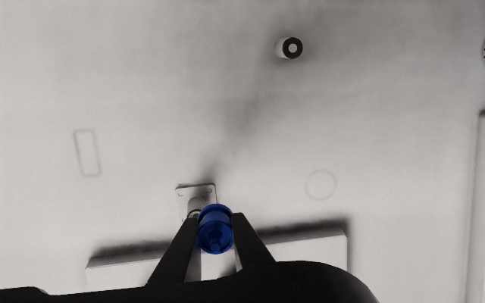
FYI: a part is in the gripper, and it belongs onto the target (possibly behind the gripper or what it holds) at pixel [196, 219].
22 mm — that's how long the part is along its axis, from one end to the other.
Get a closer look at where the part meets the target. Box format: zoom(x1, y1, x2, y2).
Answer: zoom(170, 180, 270, 280)
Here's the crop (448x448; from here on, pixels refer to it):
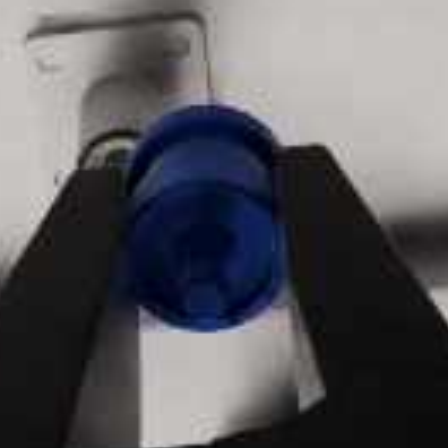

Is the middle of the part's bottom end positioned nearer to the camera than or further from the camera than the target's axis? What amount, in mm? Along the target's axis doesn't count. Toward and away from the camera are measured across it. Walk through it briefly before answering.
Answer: Leading end at (208, 179), target at (121, 175)
Gap along the axis ≈ 6.5 mm
Pushed straight on, it lands at (204, 149)
Its miss has a component of 19.9 px nearer to the camera
Scale that way ≈ 10.26 px/mm
Offset = 19.9 / 10.26 = 1.9 mm
Answer: Nearer, 1.9 mm

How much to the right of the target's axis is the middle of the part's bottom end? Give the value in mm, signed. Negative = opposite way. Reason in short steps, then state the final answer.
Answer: Leading end at (208, 179), target at (121, 175)
Gap along the axis ≈ 6.5 mm
Pushed straight on, it lands at (204, 149)
Its miss has a component of 84.3 px to the right
Scale that way ≈ 11.12 px/mm
Offset = 84.3 / 11.12 = 7.6 mm
Answer: 7.6

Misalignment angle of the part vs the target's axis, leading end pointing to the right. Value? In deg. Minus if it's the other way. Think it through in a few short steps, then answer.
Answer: Leading end at (208, 179)
20 mm back along its center line: (204, 289)
If it were straight, that would be at (219, 288)
The difference has a component of 15.1 px to the left
At about 13.16 px/mm, that's 15.1 / 13.16 = 1.1 mm
Its rear end leans asin(1.1 / 20) = 3° that way, so its leading end points to the right
Answer: 3
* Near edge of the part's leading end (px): (204, 101)
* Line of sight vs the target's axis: 24°
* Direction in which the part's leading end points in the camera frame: [-0.05, -0.25, 0.97]
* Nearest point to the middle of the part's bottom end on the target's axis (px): (121, 206)
